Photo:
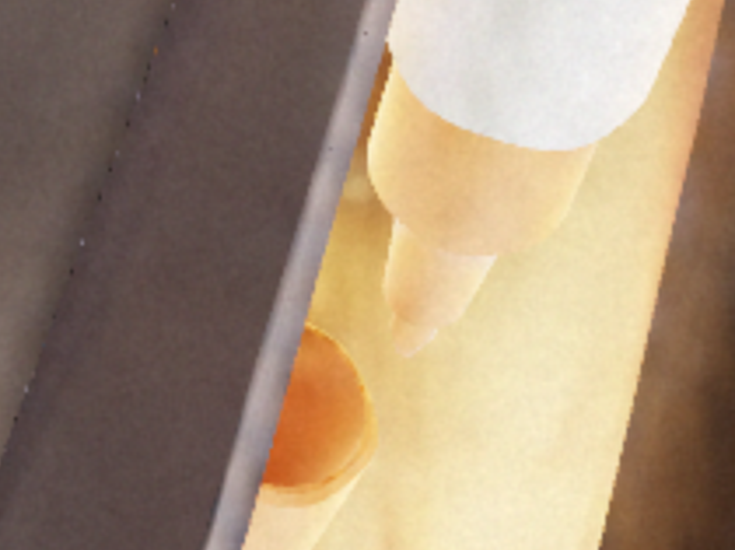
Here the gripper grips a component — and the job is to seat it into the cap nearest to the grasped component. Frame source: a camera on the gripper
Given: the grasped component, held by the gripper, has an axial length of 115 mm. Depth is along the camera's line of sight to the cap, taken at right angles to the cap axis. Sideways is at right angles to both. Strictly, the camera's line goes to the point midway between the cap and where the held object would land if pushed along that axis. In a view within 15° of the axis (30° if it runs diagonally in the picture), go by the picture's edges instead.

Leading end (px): (404, 348)
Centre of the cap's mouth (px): (268, 397)
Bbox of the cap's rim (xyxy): [168, 312, 365, 487]
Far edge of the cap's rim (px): (311, 331)
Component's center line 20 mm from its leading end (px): (495, 103)
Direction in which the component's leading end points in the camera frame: [-0.27, 0.68, 0.69]
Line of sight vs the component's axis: 37°
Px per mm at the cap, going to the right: 19.1
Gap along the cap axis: 4.7 mm
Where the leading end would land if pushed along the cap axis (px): (372, 399)
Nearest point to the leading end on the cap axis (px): (299, 345)

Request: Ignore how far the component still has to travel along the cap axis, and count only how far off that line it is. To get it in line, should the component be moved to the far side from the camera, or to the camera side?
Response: To the camera side, 3.6 mm.

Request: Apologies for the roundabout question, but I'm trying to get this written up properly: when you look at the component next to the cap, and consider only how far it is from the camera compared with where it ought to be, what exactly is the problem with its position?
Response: It's too far from the camera

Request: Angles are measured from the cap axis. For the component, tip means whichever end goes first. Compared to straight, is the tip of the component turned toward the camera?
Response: No

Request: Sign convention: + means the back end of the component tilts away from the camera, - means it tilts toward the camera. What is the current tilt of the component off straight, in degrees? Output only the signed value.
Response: -6

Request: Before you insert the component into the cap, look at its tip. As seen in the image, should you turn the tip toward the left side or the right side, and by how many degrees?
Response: The left side, 8 degrees

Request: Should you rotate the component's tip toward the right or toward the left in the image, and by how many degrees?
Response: Toward the left, 8°
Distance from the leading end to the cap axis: 5.9 mm
